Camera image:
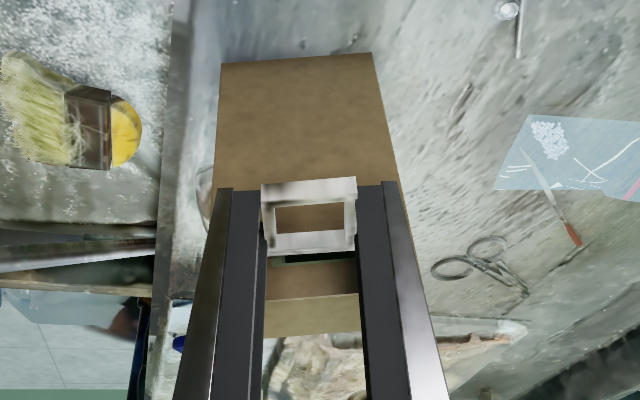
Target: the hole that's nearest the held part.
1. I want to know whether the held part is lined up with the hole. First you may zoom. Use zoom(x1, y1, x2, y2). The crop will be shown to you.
zoom(240, 80, 510, 350)
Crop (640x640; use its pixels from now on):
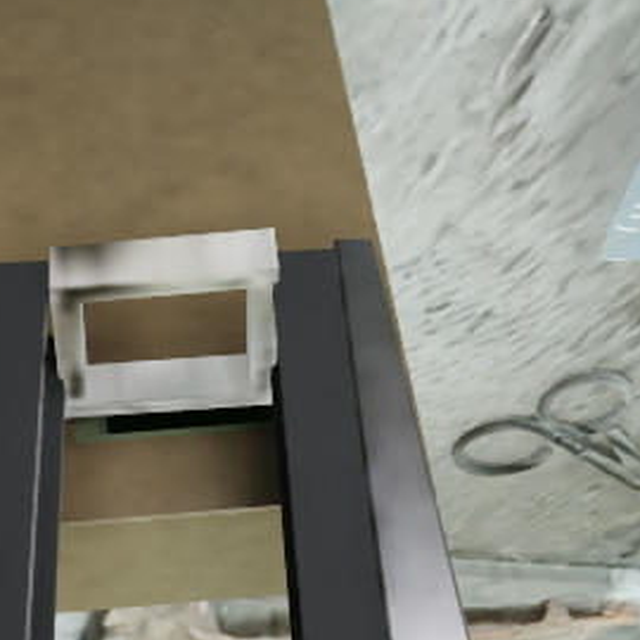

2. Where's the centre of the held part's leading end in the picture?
(168, 392)

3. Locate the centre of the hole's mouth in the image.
(218, 393)

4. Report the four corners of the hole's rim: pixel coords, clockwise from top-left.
(98, 373), (331, 354), (342, 415), (100, 435)

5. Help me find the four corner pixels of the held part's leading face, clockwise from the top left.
(63, 381), (271, 366), (275, 403), (62, 418)

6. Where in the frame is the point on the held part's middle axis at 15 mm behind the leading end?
(159, 325)

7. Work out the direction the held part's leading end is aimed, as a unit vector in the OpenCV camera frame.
[0.05, 0.62, 0.78]

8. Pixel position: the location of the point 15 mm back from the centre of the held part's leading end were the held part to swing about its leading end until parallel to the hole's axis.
(162, 325)

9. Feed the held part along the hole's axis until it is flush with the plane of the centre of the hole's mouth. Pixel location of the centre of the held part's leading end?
(168, 400)

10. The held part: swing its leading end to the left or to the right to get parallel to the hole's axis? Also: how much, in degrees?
1° left

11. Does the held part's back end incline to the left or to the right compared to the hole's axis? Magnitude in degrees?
1° left

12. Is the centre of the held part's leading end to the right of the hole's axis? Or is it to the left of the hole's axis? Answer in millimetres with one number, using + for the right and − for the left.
-6.7

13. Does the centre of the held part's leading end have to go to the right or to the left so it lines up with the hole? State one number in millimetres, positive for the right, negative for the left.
6.7

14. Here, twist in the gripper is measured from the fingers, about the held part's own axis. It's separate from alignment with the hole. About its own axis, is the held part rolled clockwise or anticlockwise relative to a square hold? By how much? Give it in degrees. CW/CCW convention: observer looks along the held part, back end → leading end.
1° anticlockwise

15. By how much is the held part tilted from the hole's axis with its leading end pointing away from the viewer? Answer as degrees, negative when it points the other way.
0
